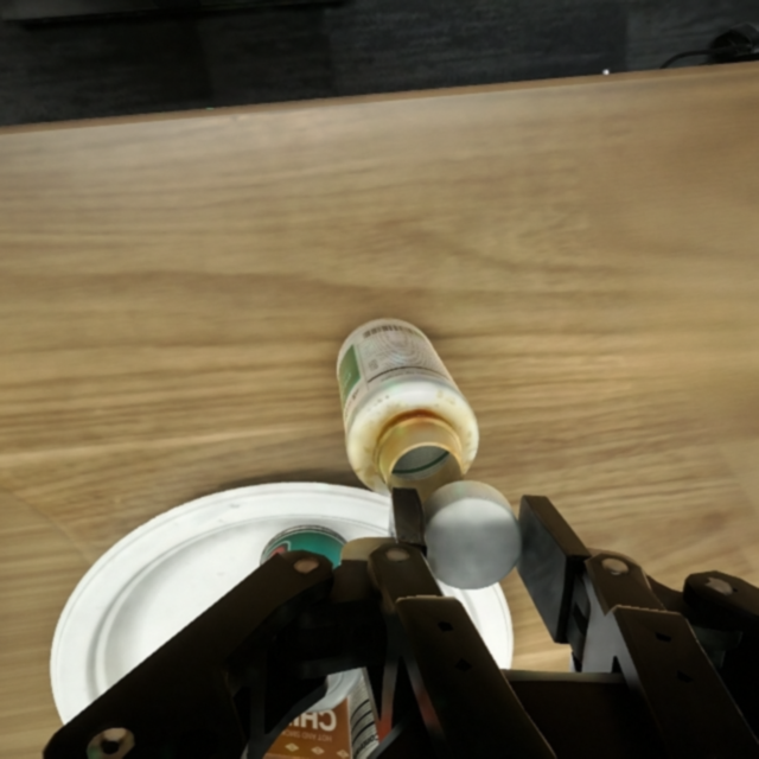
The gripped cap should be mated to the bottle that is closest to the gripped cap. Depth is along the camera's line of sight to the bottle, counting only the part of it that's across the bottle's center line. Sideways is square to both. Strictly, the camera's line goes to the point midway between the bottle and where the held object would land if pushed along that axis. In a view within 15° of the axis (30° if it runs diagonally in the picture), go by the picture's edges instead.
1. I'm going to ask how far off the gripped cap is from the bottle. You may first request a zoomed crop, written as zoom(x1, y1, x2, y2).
zoom(330, 380, 580, 630)
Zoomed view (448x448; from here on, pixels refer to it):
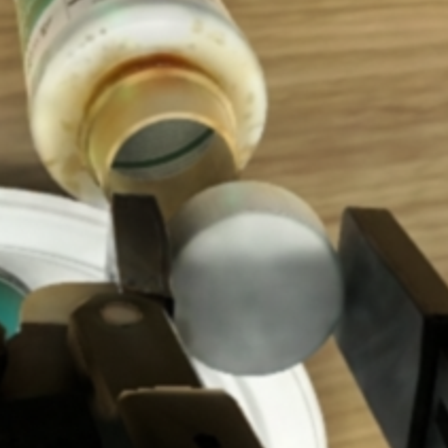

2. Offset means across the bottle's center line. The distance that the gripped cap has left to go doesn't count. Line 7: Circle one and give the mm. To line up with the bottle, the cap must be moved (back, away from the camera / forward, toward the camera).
Forward, toward the camera, 14.6 mm

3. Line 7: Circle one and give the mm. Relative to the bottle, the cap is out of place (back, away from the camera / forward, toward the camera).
Back, away from the camera, 14.6 mm

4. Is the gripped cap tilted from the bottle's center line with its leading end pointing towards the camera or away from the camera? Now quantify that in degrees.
away, 10°

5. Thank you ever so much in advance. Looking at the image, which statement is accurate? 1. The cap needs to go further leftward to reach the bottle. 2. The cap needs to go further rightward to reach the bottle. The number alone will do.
1

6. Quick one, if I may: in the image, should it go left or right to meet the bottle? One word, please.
left

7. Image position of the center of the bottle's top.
(172, 175)

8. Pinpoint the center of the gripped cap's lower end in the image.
(241, 263)

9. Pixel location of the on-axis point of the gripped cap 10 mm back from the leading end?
(253, 293)

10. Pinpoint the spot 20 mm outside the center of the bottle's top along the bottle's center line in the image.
(198, 249)

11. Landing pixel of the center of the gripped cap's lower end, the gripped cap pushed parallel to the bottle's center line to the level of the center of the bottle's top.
(230, 235)

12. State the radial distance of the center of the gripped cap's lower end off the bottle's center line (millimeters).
15.4 mm
